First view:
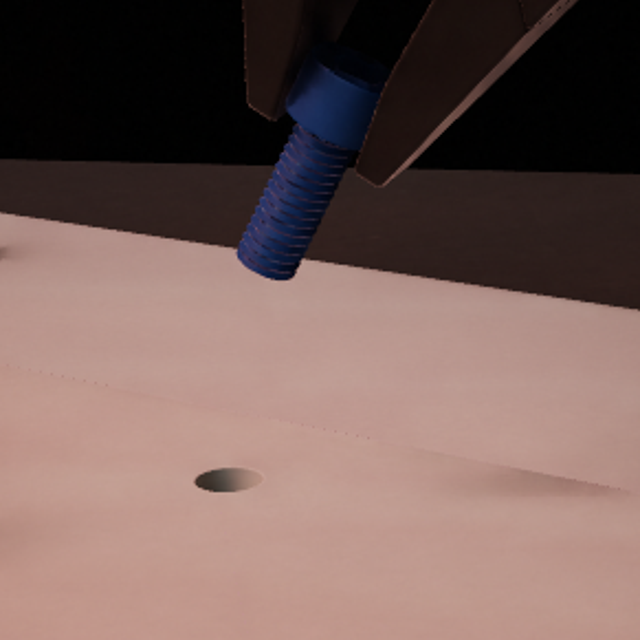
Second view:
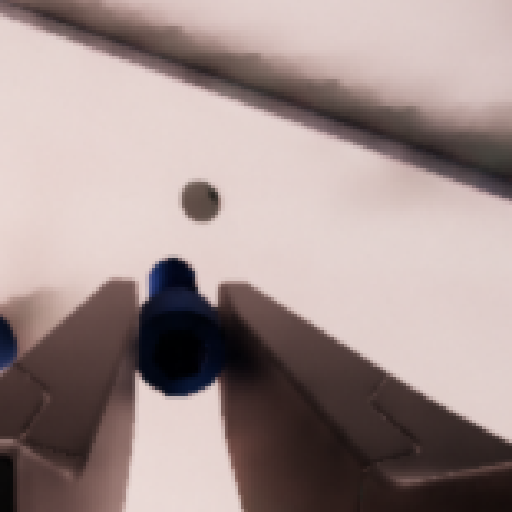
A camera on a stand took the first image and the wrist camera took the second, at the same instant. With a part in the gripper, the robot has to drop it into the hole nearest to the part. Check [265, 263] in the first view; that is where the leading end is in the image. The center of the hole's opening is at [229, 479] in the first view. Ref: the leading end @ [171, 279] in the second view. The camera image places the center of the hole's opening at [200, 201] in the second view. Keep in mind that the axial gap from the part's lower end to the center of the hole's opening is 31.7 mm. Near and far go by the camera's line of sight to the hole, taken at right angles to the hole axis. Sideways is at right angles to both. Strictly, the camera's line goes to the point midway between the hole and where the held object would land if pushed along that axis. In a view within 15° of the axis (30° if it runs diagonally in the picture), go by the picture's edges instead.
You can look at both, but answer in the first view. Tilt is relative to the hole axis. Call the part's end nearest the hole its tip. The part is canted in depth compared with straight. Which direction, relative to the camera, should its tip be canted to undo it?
Toward the camera
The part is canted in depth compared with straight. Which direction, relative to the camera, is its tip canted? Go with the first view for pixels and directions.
Away from the camera
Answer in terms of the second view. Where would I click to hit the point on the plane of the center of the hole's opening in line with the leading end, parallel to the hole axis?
[239, 231]
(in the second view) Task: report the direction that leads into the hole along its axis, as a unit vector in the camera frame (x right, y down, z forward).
[0.49, -0.15, 0.86]
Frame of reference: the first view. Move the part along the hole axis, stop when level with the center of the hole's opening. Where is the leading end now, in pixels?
[277, 499]
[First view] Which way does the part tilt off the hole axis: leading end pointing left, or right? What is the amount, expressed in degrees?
26 degrees left
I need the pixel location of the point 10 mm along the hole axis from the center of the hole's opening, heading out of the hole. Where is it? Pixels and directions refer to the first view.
[224, 408]
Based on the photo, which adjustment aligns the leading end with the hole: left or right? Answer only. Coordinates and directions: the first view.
left
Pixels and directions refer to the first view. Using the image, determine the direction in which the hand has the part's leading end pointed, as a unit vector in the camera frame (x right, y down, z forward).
[-0.42, 0.80, 0.43]
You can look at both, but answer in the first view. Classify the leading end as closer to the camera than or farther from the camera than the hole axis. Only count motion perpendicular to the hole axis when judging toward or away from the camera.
closer
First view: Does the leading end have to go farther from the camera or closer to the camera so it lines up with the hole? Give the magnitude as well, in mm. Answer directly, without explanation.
8.3 mm farther
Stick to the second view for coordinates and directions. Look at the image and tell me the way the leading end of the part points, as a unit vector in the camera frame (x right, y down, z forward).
[0.02, -0.18, 0.98]
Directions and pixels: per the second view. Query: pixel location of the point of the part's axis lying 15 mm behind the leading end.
[175, 314]
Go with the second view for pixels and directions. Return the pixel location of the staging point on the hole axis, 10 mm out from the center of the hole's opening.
[179, 212]
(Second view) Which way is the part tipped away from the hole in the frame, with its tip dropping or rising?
rising
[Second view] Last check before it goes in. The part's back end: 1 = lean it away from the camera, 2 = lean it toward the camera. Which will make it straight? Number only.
1
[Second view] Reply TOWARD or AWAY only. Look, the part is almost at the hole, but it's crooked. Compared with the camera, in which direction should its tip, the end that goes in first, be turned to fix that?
TOWARD
